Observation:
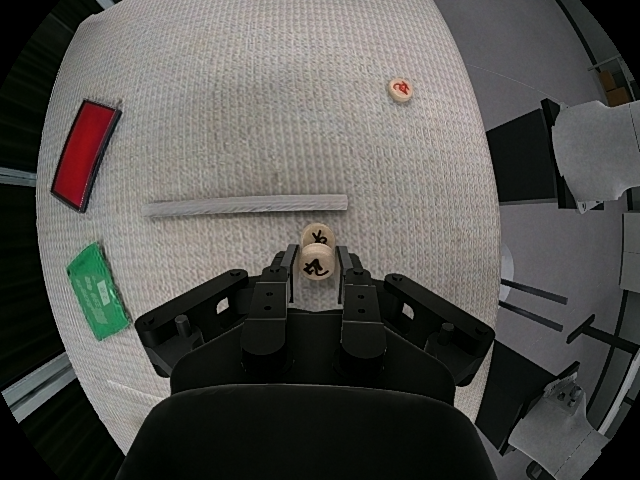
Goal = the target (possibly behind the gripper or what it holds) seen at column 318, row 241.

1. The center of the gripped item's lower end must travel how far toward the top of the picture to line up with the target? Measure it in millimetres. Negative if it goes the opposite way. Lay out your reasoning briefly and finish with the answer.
Leading end at [317, 256], target at [318, 241]
Gap along the axis ≈ 9.1 mm
Pushed straight on, it lands at [316, 255]
Its miss has a component of 13.7 px toward the bottom of the picture
Scale that way ≈ 1.4 px/mm
Offset = 13.7 / 1.4 = 9.8 mm
Answer: 9.8
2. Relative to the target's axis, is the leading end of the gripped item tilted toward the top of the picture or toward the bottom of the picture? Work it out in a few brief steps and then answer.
Leading end at [317, 256]
10 mm back along its center line: [316, 266]
If it were straight, that would be at [318, 259]
The difference has a component of 7.2 px toward the bottom of the picture
At about 1.55 px/mm, that's 7.2 / 1.55 = 4.6 mm
Its back end leans asin(4.6 / 10) = 27° that way, so its leading end points toward the top of the picture
Answer: up
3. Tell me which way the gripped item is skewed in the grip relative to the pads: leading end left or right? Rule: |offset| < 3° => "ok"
ok
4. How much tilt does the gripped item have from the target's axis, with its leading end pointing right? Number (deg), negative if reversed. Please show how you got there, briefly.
Leading end at [317, 256]
10 mm back along its center line: [316, 266]
If it were straight, that would be at [318, 259]
The difference has a component of 1.2 px left
At about 1.57 px/mm, that's 1.2 / 1.57 = 0.8 mm
Its back end leans asin(0.8 / 10) = 5° that way, so its leading end points right
Answer: 5
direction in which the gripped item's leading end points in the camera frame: [0.00, -0.53, 0.85]
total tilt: 28°
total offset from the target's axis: 10.0 mm
